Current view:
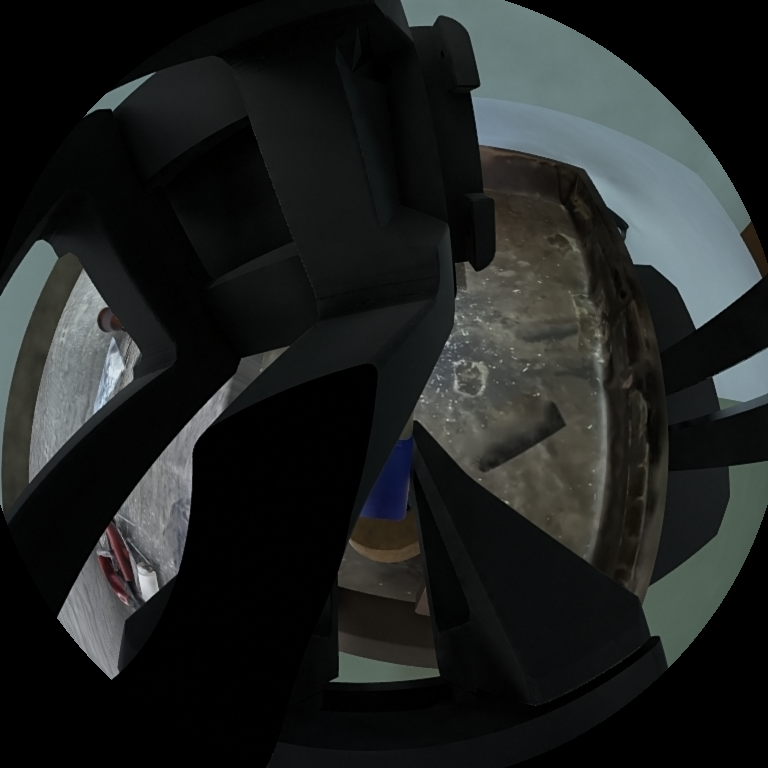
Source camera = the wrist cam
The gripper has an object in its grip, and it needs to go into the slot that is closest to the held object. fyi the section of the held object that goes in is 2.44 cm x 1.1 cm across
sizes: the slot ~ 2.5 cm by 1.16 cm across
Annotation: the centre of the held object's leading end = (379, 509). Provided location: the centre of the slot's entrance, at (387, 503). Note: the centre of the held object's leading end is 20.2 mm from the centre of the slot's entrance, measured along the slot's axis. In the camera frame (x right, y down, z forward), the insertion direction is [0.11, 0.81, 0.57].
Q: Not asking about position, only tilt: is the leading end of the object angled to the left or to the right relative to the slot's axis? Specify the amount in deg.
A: 4.4° left
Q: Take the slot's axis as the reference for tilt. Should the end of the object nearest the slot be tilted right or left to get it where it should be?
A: right
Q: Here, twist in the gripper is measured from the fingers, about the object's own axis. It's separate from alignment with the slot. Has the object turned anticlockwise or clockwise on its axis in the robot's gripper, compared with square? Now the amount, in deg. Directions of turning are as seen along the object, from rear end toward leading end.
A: 10.4° clockwise
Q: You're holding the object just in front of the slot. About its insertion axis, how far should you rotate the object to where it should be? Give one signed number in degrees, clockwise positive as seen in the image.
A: -7.7°
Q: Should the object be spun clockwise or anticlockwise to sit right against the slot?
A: anticlockwise
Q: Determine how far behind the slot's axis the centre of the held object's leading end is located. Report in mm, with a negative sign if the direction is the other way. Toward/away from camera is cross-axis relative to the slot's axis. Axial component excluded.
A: -14.3
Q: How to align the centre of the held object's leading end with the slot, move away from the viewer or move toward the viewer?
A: Away
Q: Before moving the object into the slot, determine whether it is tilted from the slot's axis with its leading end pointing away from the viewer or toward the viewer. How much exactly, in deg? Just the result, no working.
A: 7.8° away
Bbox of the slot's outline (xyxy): [364, 493, 410, 513]
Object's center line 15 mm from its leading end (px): (378, 495)
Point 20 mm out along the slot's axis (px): (383, 483)
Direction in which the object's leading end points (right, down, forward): [0.01, 0.75, 0.67]
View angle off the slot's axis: 30.8°
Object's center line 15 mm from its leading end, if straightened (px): (374, 492)
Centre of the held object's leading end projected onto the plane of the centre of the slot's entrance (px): (384, 527)
